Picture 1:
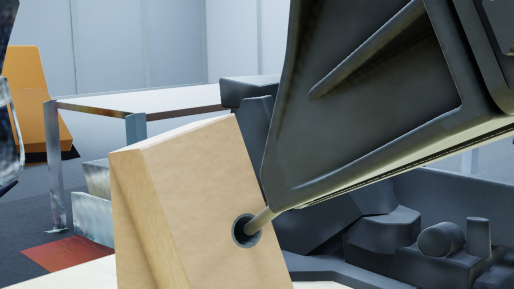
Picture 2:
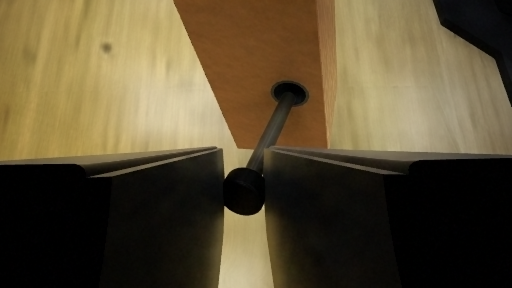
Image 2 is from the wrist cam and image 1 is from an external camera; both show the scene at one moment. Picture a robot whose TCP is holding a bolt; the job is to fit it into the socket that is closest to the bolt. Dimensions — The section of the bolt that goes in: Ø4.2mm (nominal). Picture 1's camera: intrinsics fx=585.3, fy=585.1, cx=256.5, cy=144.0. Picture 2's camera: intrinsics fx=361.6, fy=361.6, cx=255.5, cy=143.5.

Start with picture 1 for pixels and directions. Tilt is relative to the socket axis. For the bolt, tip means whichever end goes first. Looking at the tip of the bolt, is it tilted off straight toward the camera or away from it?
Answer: Away
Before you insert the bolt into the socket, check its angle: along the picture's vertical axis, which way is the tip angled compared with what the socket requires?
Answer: Down
